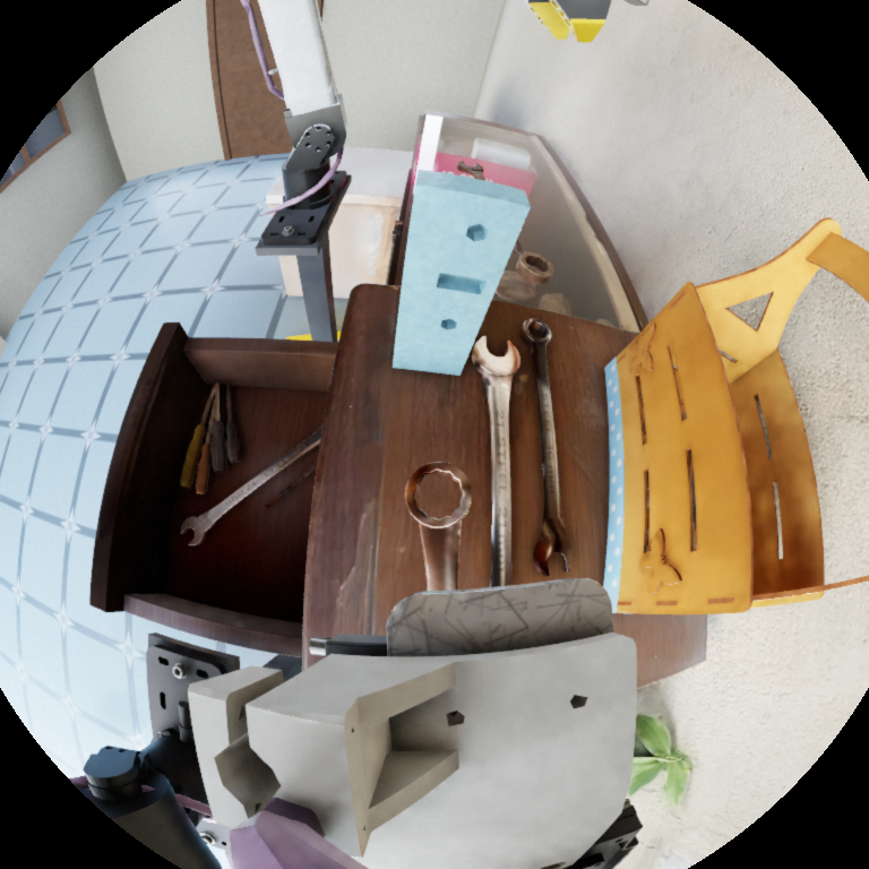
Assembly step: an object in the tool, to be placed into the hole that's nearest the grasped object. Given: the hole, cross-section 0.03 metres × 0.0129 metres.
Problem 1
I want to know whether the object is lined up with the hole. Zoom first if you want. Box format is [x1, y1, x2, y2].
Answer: [260, 170, 690, 600]
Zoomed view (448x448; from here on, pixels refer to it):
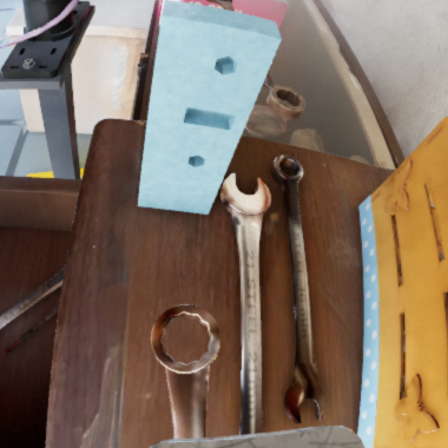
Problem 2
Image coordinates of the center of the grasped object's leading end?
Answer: (184, 305)
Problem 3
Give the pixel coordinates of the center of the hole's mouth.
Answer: (209, 119)
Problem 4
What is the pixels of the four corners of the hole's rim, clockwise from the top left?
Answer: (186, 107), (235, 115), (230, 130), (183, 122)
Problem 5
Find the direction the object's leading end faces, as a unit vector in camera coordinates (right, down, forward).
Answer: [-0.04, -0.97, 0.25]
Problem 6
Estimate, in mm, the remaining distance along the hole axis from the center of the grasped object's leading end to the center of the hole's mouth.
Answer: 118.7 mm
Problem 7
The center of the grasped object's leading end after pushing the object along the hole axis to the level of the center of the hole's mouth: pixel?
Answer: (191, 118)
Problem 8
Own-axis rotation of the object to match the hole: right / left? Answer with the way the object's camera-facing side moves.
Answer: Right
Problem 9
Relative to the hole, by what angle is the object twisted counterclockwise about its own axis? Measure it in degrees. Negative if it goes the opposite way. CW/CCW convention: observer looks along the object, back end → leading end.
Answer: 15
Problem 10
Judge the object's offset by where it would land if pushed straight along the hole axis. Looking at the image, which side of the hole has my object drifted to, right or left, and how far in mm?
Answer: Left, 10.7 mm
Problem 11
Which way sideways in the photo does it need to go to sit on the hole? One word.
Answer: right
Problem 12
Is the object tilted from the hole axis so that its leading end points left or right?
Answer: Left
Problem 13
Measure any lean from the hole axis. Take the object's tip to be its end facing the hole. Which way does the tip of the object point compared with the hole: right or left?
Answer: Left
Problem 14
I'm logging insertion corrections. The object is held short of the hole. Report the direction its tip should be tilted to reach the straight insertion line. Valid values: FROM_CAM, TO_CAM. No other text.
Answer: FROM_CAM
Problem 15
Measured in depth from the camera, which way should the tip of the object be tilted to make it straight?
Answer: Away from the camera
